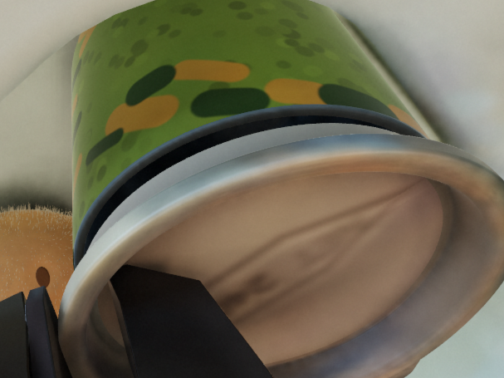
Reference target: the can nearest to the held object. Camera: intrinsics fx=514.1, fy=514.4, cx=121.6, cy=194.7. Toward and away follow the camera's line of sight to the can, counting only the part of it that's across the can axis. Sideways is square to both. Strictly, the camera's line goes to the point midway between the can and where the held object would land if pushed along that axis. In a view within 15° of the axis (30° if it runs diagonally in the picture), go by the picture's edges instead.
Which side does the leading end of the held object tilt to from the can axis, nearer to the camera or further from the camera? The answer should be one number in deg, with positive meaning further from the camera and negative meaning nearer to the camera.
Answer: 1
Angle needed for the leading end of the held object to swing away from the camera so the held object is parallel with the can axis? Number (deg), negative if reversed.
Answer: -1
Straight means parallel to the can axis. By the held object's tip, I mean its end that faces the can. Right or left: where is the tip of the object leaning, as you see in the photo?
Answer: left
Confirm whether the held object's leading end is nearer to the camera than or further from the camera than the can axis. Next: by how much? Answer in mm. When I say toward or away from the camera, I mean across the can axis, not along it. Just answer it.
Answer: nearer, 4.7 mm
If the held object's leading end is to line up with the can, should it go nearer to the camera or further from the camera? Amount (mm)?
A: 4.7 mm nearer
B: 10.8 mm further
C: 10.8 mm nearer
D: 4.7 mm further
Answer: D
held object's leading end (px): (263, 275)
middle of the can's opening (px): (257, 256)
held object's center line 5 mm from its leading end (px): (274, 302)
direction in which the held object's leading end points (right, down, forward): [-0.14, -0.69, 0.71]
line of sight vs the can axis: 56 deg
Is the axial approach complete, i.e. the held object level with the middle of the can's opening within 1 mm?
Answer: no
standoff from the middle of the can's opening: 6.9 mm
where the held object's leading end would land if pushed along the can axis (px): (252, 240)
